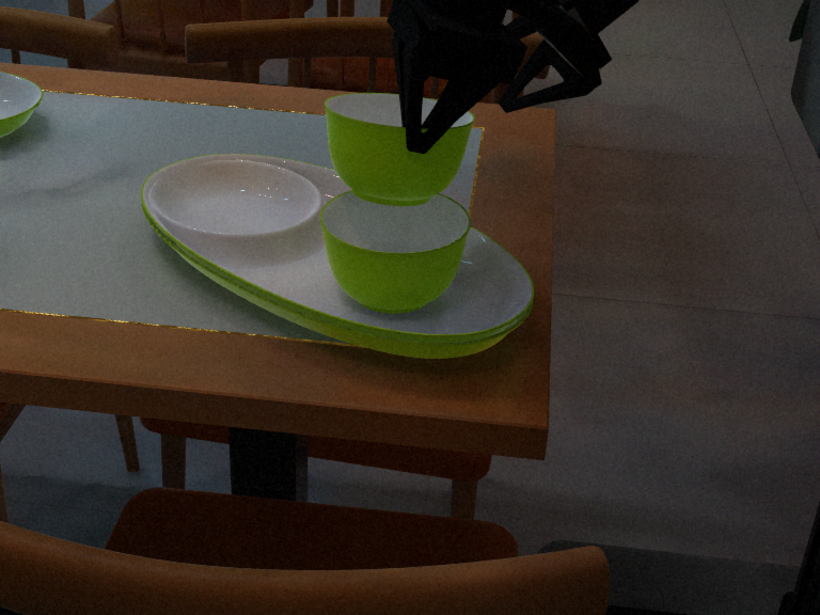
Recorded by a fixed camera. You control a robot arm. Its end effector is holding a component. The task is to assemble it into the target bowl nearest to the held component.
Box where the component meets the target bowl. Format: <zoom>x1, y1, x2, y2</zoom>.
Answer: <zoom>320, 60, 560, 300</zoom>
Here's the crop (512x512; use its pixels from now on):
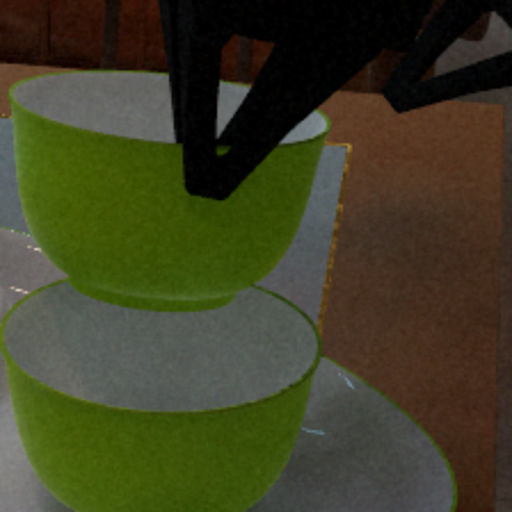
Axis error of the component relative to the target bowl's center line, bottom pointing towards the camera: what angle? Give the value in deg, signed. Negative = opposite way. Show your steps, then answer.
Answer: If it were straight, the component would be seen about 65° from end-on
It's seen about 74° from end-on
Its back end leans 74 - 65 = 9° farther from the camera, so its bottom points closer to the camera
Answer: +9
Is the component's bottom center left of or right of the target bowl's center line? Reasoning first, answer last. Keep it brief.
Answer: Bottom at [152, 286], target bowl at [160, 336]
Gap along the axis ≈ 5.3 mm
Pushed straight in, it lands at [151, 300]
Its miss has a component of 10.6 px left
Scale that way ≈ 2.82 px/mm
Offset = 10.6 / 2.82 = 3.8 mm
Answer: left
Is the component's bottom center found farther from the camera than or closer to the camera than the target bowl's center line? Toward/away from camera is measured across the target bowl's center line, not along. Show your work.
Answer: Bottom at [152, 286], target bowl at [160, 336]
Gap along the axis ≈ 5.3 mm
Pushed straight in, it lands at [151, 300]
Its miss has a component of 36.3 px farther from the camera
Scale that way ≈ 1.24 px/mm
Offset = 36.3 / 1.24 = 29.3 mm
Answer: farther
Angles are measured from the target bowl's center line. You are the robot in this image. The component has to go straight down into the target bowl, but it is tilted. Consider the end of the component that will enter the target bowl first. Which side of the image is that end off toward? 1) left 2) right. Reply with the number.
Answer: 1
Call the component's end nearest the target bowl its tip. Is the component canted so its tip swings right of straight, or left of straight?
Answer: Left
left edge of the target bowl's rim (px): [3, 330]
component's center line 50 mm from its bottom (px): [165, 150]
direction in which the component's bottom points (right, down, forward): [-0.10, 0.92, 0.37]
